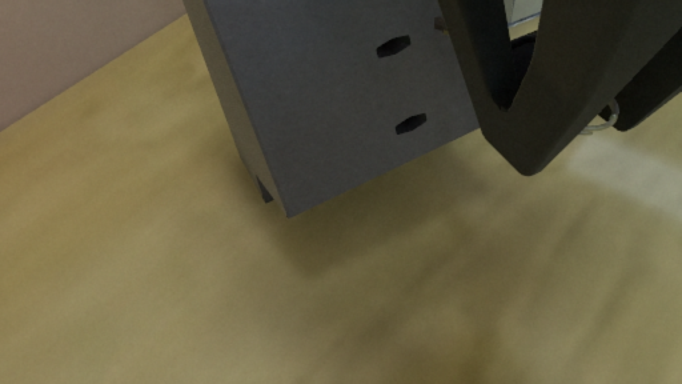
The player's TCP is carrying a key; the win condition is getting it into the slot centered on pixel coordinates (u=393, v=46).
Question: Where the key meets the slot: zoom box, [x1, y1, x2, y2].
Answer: [350, 0, 500, 150]
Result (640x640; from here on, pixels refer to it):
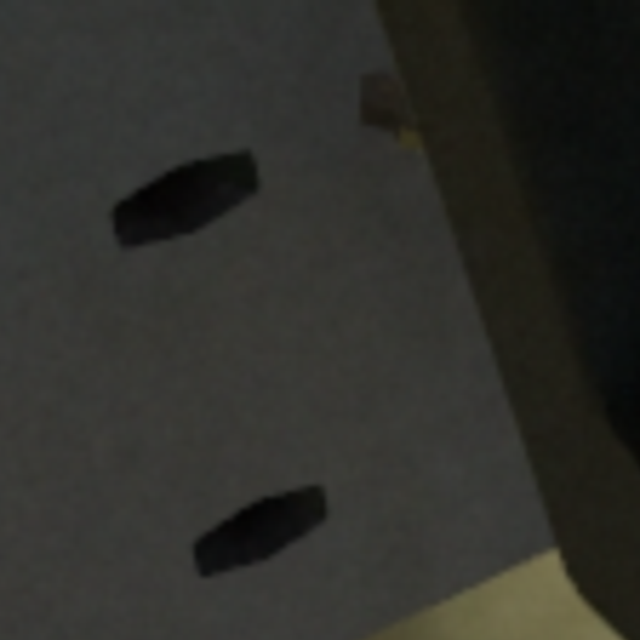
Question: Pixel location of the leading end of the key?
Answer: (366, 83)
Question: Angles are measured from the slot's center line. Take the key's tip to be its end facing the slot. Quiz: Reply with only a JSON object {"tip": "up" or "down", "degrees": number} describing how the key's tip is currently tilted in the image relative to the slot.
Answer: {"tip": "up", "degrees": 9.8}
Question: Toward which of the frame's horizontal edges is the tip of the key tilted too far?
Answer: Toward the top edge
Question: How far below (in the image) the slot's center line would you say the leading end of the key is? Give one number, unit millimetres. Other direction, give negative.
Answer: -8.7
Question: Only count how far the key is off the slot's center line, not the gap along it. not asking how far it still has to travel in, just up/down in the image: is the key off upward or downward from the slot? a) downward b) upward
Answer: b
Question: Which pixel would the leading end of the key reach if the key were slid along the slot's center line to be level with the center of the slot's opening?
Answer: (302, 70)
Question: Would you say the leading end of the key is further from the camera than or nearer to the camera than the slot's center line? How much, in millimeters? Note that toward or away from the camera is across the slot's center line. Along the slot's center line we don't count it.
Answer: 5.5 mm further
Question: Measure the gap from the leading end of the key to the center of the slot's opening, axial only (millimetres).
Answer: 7.1
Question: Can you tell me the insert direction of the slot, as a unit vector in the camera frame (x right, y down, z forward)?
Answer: [-0.39, -0.38, 0.84]
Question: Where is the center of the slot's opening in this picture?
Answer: (186, 199)
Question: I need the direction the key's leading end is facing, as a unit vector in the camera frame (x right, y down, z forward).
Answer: [-0.45, -0.53, 0.72]
